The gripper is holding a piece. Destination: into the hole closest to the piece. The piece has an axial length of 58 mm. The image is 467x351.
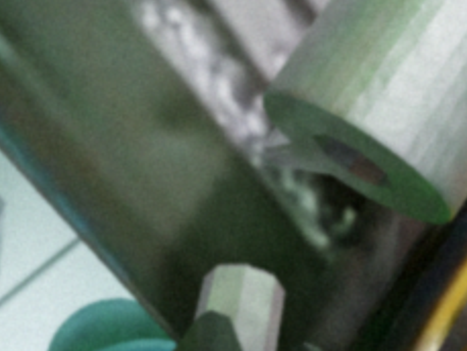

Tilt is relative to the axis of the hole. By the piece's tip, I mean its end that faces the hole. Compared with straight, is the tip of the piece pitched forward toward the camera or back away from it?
The tip is pitched back away from the camera.
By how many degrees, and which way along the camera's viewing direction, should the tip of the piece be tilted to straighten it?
25.9° toward the camera
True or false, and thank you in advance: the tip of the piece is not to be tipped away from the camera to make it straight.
True
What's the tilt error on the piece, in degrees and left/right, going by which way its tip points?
21.8° left
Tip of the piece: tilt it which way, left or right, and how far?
21.8° to the right
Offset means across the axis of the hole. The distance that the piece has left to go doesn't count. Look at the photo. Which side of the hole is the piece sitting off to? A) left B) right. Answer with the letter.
A
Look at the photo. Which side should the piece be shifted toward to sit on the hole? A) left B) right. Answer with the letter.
B
